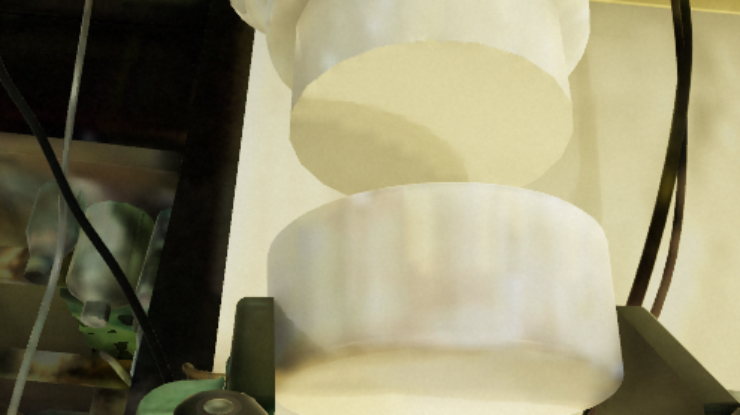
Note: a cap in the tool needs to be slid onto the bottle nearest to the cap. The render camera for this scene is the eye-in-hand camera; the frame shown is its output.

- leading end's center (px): (432, 253)
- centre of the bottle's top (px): (428, 136)
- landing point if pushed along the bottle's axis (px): (428, 150)
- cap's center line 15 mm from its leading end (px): (437, 331)
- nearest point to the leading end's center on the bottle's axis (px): (433, 240)
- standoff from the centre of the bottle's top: 23.8 mm
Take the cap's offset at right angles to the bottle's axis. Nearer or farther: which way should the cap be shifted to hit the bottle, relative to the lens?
Nearer
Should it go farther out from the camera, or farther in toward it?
Farther in toward the camera, 4.7 mm.
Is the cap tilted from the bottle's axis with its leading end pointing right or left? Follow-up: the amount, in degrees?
1.1 degrees left
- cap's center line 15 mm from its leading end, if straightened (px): (435, 327)
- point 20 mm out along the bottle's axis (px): (432, 222)
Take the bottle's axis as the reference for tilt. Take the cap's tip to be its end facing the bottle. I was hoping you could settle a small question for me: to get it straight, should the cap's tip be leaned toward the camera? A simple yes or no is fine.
No
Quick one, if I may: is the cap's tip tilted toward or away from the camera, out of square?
Toward
